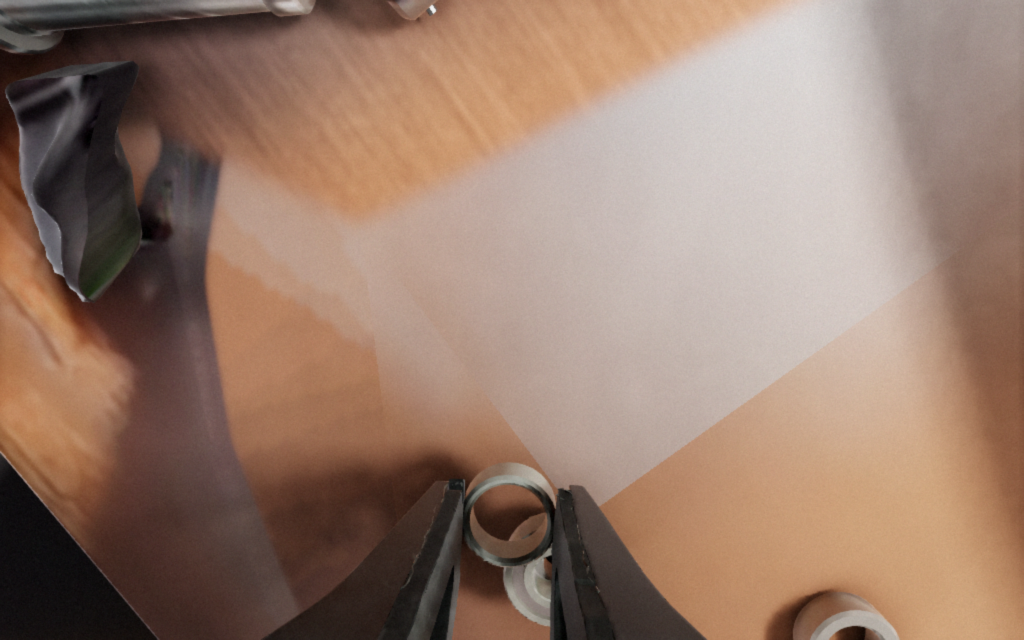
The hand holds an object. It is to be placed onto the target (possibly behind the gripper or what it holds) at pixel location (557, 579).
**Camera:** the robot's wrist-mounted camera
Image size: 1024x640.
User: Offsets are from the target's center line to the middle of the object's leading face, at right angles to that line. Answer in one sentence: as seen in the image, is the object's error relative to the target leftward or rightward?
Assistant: Its error is leftward.

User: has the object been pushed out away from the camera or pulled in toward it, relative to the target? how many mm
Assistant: pulled in toward the camera, 16.8 mm
